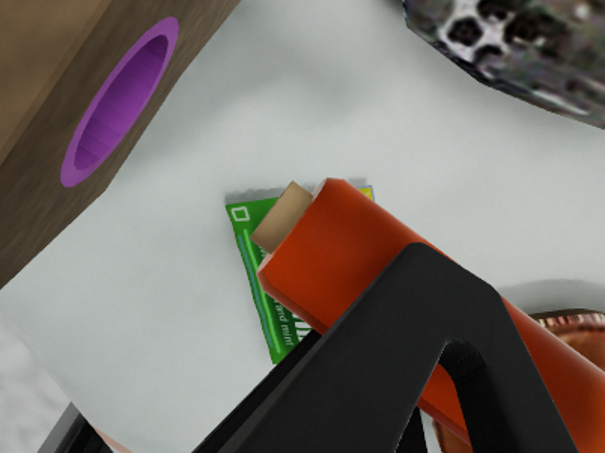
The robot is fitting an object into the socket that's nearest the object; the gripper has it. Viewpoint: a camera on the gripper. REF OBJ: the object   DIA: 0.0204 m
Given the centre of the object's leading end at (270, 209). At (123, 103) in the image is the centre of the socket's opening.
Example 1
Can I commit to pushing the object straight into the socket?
Not yet. Tilt the object's rear end 4° up in the image and 5° away from the camera, pivoting on its leading end. Shift the object 1.6 mm up in the image and 2.5 mm toward the camera. Then guide it straight in.
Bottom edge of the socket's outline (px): (79, 170)
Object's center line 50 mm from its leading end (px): (540, 410)
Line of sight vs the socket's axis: 77°
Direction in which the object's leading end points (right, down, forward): [-0.80, -0.60, 0.02]
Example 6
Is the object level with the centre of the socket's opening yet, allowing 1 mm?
No
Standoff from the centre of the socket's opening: 26.3 mm
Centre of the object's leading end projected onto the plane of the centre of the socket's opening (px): (121, 114)
